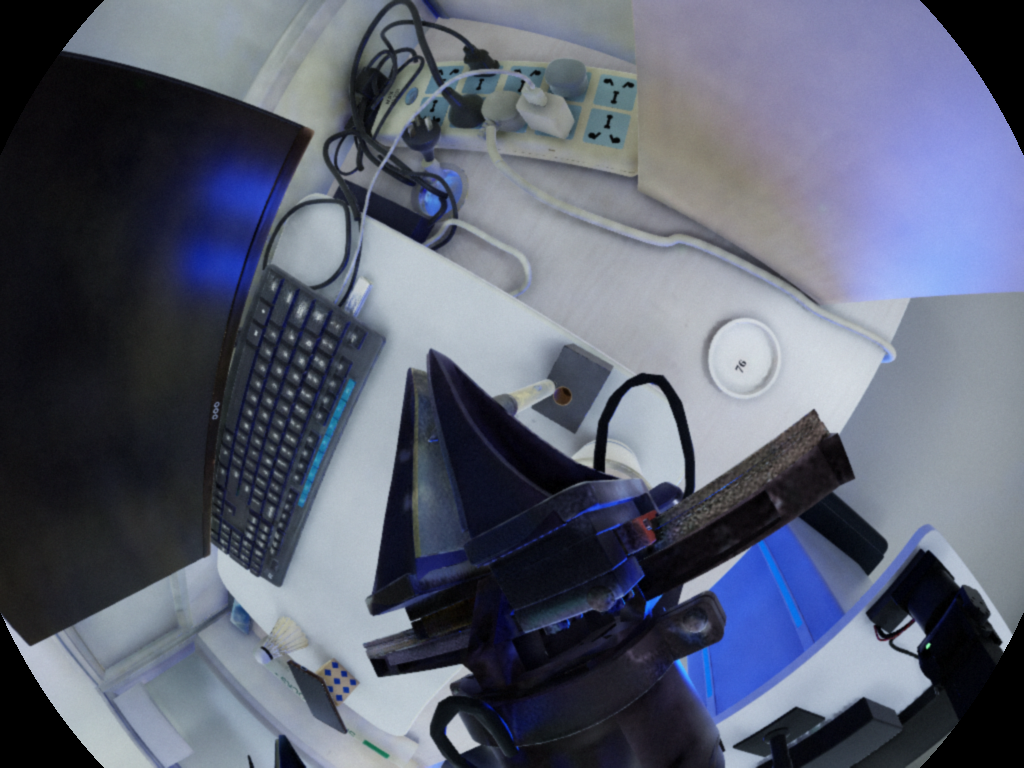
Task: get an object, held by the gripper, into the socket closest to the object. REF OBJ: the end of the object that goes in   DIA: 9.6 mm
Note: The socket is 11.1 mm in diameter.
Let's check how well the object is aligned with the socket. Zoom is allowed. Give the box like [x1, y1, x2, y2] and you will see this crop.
[500, 350, 600, 450]
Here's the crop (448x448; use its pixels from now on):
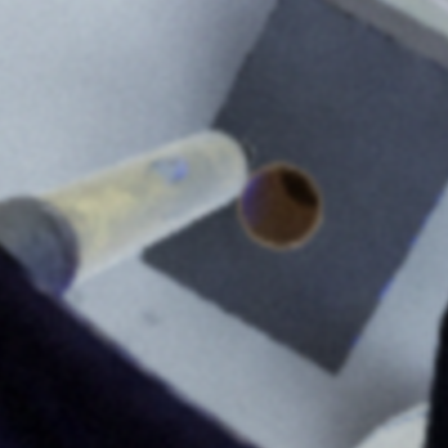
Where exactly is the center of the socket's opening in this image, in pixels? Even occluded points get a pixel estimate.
(280, 206)
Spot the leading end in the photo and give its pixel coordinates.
(233, 158)
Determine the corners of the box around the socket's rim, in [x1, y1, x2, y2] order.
[241, 167, 318, 245]
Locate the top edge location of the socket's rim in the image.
(280, 167)
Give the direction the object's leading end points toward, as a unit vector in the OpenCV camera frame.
[0.34, -0.11, 0.93]
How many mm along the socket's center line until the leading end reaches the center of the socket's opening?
Can't tell exactly from nearly end-on: about 0 to 12 mm. A side view would help.
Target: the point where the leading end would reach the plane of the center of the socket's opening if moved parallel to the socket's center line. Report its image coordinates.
(245, 150)
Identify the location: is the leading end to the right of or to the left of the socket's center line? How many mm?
Left, 5 mm
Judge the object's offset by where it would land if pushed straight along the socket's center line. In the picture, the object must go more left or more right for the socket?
More right
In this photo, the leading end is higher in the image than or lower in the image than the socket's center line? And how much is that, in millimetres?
Higher, 8 mm
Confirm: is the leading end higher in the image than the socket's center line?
Yes
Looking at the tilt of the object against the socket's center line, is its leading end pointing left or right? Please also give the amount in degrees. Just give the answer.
Right, 3°
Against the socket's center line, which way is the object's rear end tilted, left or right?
Left
